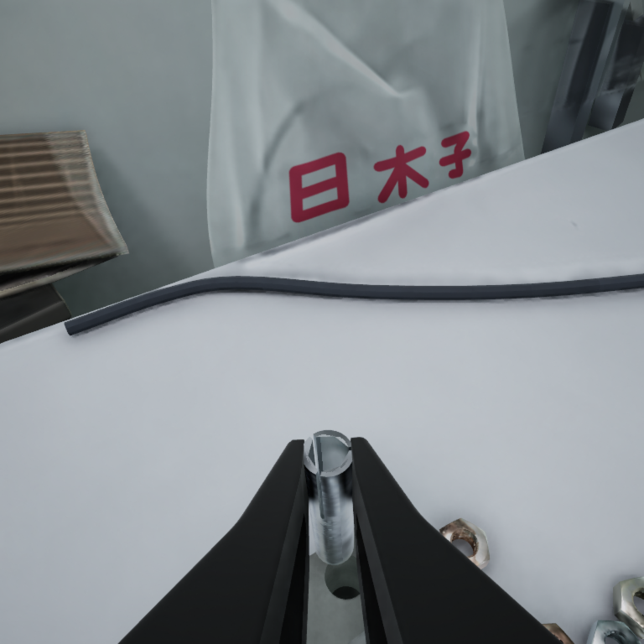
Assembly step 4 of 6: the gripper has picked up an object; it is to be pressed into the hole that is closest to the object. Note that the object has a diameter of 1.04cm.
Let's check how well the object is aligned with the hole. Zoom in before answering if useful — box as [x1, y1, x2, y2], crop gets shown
[260, 470, 420, 630]
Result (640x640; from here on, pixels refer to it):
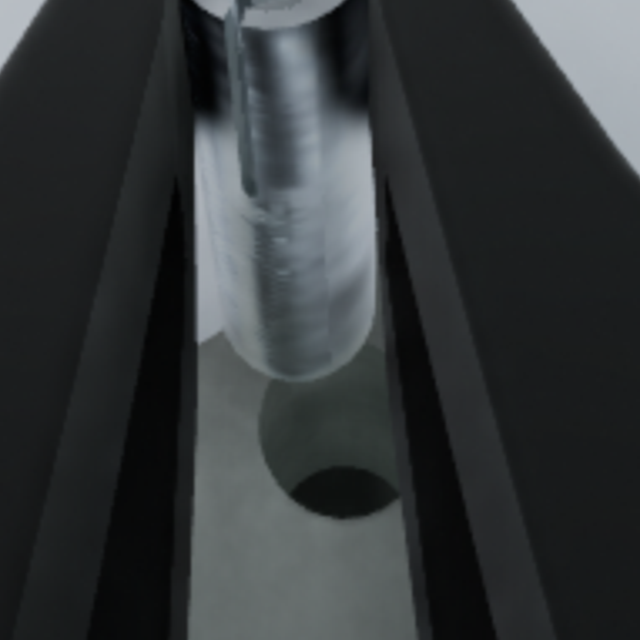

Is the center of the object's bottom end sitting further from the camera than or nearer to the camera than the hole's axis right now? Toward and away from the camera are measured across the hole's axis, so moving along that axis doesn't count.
Further

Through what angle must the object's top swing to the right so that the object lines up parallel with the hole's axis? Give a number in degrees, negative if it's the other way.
0

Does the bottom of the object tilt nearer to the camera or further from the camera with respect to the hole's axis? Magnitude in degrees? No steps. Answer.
0°

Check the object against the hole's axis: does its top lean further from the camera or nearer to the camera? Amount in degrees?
0°

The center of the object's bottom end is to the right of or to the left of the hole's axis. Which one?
Left

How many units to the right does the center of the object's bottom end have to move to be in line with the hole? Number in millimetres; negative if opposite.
2.8
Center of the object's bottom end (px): (297, 298)
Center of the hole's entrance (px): (342, 425)
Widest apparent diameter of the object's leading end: 161 px
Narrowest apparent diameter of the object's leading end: 156 px
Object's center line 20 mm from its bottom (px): (287, 167)
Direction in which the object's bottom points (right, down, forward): [0.05, 0.71, 0.71]
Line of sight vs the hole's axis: 18°
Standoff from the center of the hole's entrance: 14.3 mm
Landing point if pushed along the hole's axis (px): (301, 376)
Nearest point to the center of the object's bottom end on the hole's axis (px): (341, 350)
